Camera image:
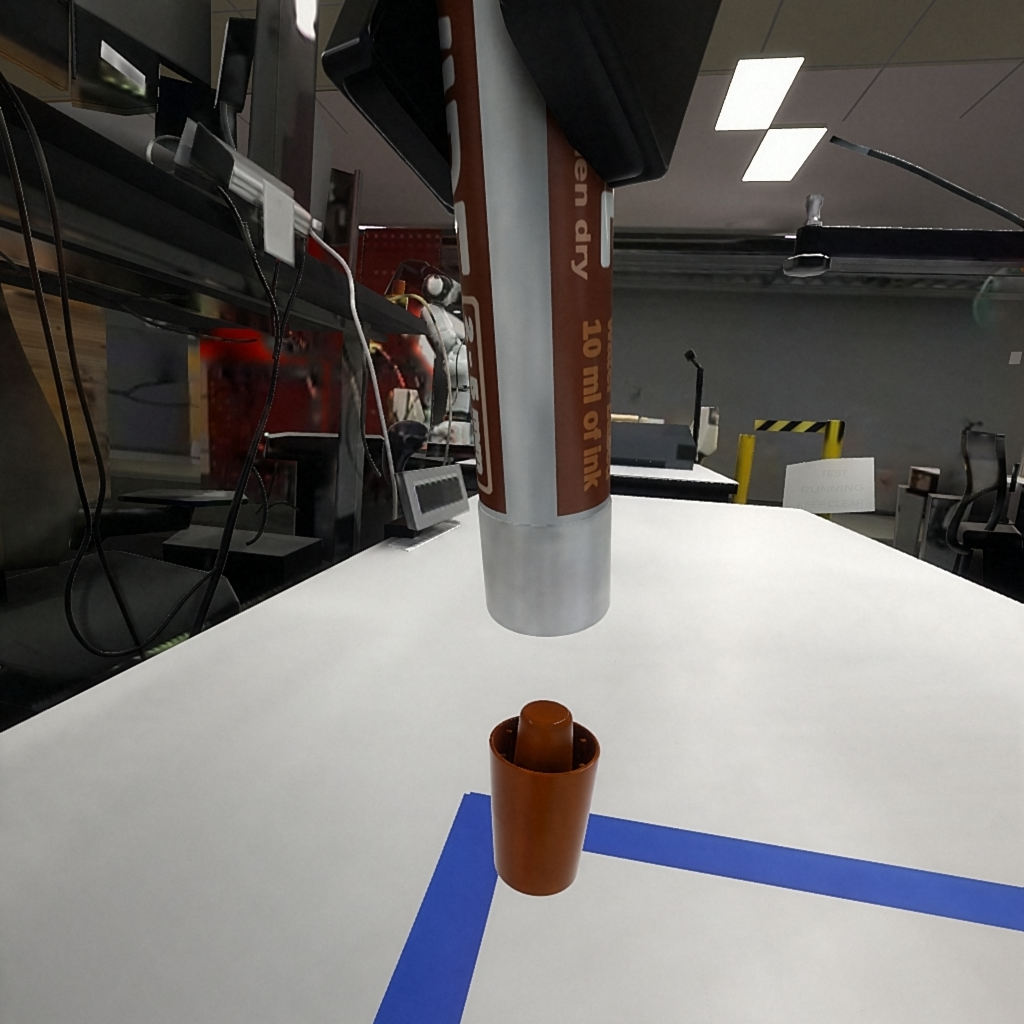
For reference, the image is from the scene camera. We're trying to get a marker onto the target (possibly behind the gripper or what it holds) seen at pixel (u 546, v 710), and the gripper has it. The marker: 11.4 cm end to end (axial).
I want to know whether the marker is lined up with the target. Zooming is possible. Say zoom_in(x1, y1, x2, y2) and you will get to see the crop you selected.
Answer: zoom_in(280, 370, 760, 850)
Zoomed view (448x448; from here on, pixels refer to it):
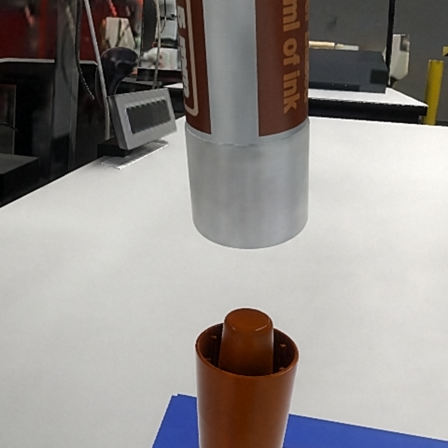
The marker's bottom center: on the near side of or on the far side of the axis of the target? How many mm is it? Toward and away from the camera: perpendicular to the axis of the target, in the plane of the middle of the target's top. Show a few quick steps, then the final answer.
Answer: Bottom at [250, 215], target at [248, 317]
Gap along the axis ≈ 21.9 mm
Pushed straight on, it lands at [241, 346]
Its miss has a component of 28.8 px to the near side
Scale that way ≈ 3.04 px/mm
Offset = 28.8 / 3.04 = 9.5 mm
Final answer: near side, 9.5 mm
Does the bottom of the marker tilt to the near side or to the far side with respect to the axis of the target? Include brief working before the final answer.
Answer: If it were straight, the marker would be seen about 72° from end-on
It's seen about 58° from end-on
Its upper end leans 72 - 58 = 14° to the near side, so its bottom points to the far side
Final answer: far side
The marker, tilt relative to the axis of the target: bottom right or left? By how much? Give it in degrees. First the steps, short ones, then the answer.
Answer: Bottom at [250, 215]
20 mm back along its center line: [245, 94]
If it were straight, that would be at [258, 87]
The difference has a component of 12.1 px left
At about 6.91 px/mm, that's 12.1 / 6.91 = 1.8 mm
Its upper end leans asin(1.8 / 20) = 5° that way, so its bottom points right
Final answer: right, 5°
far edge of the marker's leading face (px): [251, 187]
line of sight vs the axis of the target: 62°
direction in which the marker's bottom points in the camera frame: [0.06, 0.92, 0.40]
